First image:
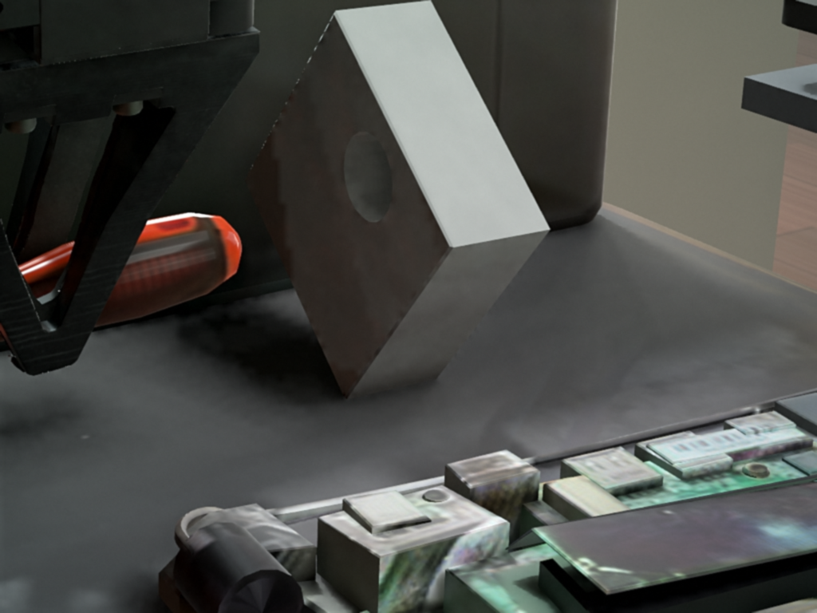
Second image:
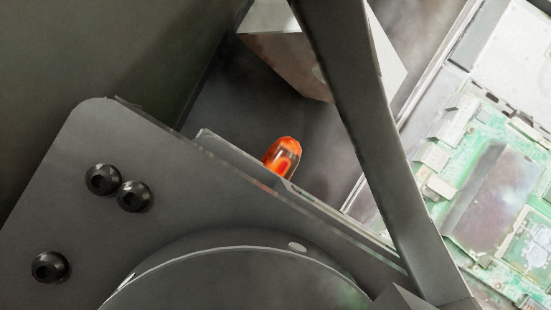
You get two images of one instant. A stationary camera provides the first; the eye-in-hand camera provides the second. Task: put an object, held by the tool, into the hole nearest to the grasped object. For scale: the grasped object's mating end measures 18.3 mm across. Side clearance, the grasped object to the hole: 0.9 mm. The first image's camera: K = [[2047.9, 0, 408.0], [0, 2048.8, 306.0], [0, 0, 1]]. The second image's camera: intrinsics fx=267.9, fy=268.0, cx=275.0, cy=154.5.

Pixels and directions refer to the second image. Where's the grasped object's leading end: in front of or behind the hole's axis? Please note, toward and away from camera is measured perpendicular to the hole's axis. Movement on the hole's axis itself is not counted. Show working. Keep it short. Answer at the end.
The second image: leading end at [294, 139], hole at [329, 79]
The first image: leading end at [235, 242], hole at [367, 177]
Let g be the gap along the axis, d the offset away from the second image's camera, and s the offset to the right in the second image
s ≈ 0.0 mm
In the second image it looks 34.7 mm out along the axis: 0.94 g + 0.34 d = 34.7
In the first image it looks 9.4 mm across the axis (down is positive): 0.95 d + 0.3 s = 9.4
Solving: g = 33.3 mm, d = 9.9 mm
Answer: Behind

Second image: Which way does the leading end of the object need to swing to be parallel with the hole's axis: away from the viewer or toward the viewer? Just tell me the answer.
Away
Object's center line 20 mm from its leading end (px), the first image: [150, 265]
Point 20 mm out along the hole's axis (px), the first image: [289, 189]
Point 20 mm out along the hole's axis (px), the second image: [309, 114]
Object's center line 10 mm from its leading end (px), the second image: [284, 155]
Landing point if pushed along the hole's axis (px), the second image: [326, 85]
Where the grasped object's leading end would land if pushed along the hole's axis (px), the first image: [367, 219]

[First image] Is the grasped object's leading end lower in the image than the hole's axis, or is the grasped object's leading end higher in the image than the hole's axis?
Lower

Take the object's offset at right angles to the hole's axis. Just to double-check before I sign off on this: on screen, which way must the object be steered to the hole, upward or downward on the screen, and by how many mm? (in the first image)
Upward, 9.4 mm
